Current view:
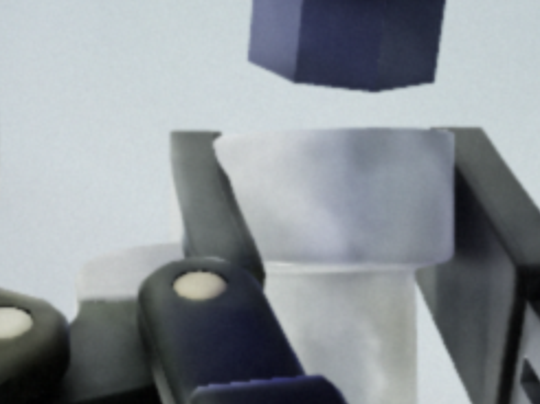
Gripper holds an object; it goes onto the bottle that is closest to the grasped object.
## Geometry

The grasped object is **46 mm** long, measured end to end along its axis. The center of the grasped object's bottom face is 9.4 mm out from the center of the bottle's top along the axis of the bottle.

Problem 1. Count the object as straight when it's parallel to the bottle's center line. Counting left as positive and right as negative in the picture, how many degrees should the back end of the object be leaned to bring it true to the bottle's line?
7.8°
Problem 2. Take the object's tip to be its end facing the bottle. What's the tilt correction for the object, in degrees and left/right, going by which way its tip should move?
7.8° right
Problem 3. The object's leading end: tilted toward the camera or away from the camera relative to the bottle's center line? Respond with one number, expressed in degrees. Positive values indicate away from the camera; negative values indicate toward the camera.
23.4
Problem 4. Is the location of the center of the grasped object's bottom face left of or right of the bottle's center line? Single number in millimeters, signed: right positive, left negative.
-0.3
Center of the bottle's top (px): [343, 61]
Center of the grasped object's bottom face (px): [332, 136]
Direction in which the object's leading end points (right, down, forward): [-0.02, -1.00, 0.05]
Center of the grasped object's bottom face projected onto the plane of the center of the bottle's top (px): [340, 62]
